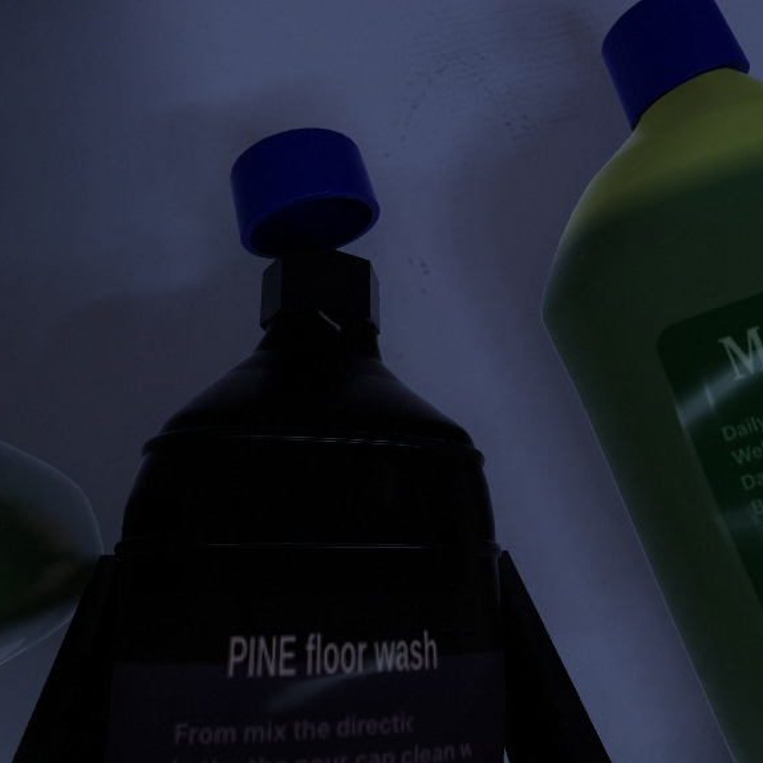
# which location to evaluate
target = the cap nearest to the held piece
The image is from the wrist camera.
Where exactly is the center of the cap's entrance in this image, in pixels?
[311, 229]

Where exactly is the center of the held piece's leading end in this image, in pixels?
[321, 276]

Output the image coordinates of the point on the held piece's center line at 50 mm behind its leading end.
[316, 490]

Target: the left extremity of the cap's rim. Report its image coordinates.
[250, 244]

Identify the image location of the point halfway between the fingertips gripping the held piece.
[311, 594]

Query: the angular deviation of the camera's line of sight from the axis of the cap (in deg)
66°

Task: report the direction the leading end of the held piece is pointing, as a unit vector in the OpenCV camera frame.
[-0.01, -0.94, 0.35]

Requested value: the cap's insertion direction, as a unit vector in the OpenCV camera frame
[-0.26, -0.94, 0.20]

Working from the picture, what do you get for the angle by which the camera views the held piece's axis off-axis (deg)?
62°

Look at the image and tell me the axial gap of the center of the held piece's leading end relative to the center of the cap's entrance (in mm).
9.5 mm

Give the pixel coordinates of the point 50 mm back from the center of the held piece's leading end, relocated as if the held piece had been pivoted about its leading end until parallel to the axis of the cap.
[377, 485]

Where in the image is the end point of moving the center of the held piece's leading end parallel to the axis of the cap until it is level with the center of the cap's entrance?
[312, 239]

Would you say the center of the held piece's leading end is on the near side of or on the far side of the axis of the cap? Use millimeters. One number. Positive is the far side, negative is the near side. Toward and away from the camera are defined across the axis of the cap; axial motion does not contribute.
5.8

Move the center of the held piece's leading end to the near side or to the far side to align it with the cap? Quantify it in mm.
Near side, 5.8 mm

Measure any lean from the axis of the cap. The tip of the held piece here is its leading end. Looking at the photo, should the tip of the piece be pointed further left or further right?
It should be pointed further left.

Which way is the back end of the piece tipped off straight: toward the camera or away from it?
The back end is tipped toward the camera.

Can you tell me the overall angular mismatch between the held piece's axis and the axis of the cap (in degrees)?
17°
